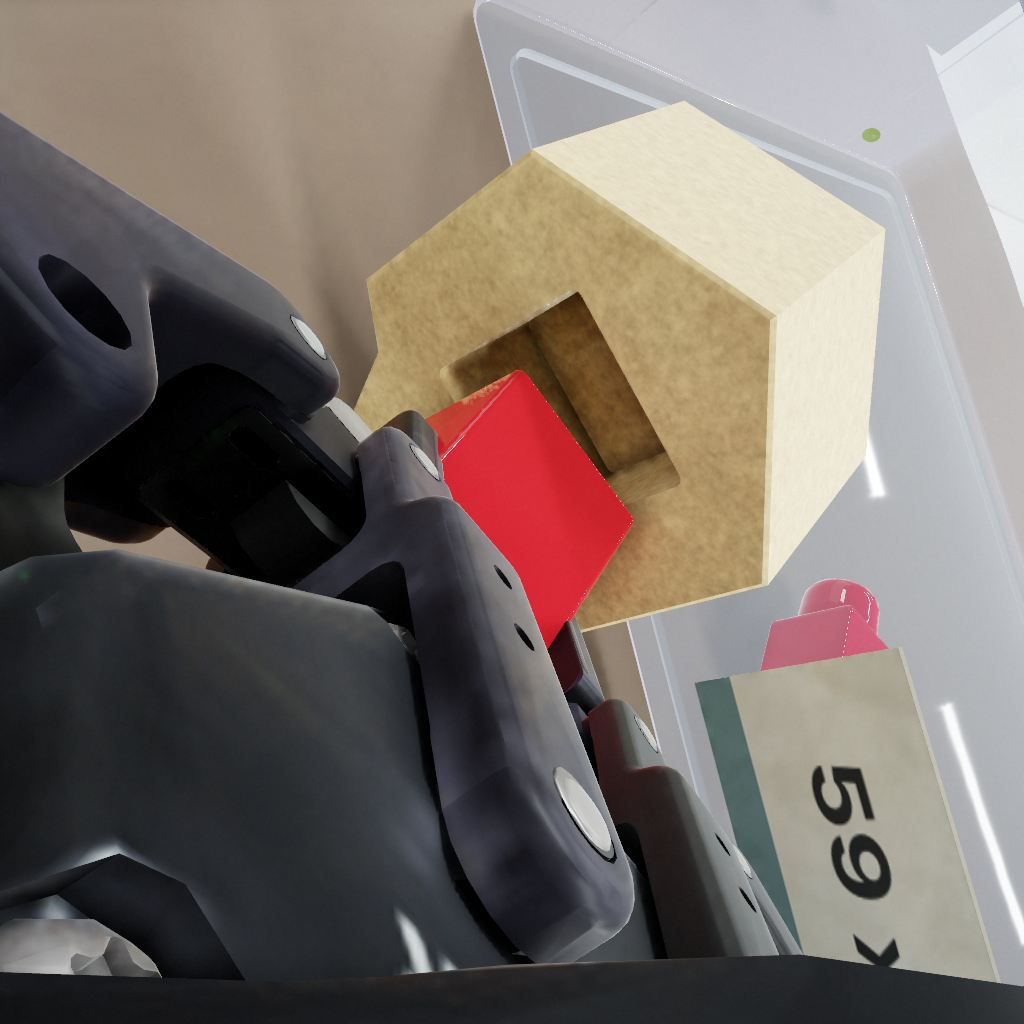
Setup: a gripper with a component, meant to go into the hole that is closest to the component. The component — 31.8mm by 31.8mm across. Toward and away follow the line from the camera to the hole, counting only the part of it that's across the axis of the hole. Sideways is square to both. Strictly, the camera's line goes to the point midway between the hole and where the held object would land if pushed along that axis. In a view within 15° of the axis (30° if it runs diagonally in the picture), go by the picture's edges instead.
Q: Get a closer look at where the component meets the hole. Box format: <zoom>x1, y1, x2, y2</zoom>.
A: <zoom>350, 170, 890, 710</zoom>
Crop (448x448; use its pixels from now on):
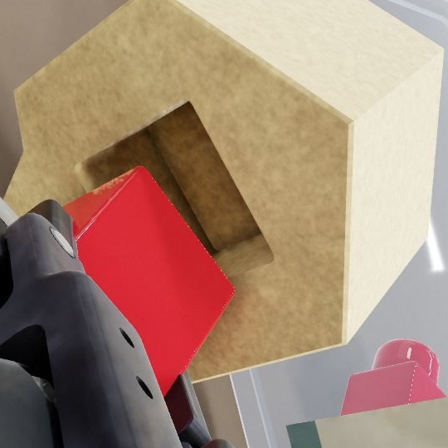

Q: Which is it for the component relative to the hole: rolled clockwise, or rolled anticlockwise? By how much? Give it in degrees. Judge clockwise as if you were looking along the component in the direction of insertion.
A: 0 degrees

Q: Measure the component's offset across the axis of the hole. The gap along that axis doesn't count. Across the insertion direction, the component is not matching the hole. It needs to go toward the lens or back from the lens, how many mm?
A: Toward the lens, 6.4 mm.

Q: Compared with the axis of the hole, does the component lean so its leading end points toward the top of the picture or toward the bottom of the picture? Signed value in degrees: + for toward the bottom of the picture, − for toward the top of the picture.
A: -11

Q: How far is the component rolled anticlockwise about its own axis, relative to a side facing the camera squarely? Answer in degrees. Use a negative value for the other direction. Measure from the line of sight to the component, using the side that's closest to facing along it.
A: -20
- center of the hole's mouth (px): (168,210)
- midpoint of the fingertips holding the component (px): (78,309)
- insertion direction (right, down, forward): [0.56, -0.44, 0.70]
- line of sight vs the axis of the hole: 40 degrees
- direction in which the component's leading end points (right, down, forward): [0.48, -0.61, 0.63]
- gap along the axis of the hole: 7.7 mm
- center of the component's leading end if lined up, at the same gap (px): (147,225)
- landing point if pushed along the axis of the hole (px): (158,237)
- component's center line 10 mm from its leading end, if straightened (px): (109,273)
